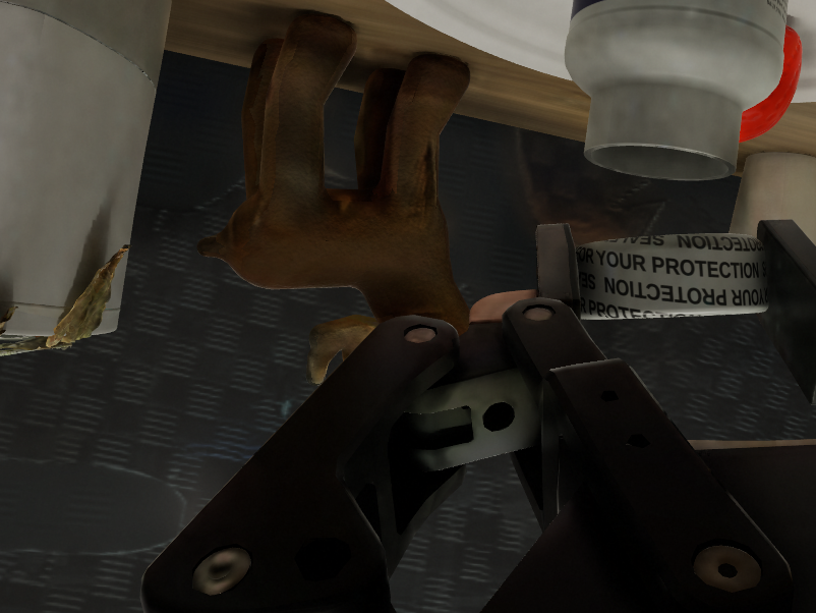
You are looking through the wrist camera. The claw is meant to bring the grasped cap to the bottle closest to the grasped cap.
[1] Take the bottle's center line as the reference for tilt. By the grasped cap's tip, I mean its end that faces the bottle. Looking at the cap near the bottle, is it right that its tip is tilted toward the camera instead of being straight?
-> Yes

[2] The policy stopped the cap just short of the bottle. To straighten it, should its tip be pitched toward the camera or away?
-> Its tip should be pitched away from the camera.

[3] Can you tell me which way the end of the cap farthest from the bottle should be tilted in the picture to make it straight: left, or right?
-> Left

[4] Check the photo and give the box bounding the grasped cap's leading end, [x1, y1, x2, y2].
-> [571, 232, 760, 250]

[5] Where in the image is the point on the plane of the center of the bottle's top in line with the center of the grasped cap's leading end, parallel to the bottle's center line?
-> [673, 166]

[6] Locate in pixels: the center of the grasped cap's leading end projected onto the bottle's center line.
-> [648, 240]

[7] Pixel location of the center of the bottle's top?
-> [658, 163]

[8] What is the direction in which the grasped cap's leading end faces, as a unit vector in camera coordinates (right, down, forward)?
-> [-0.04, -0.99, 0.14]
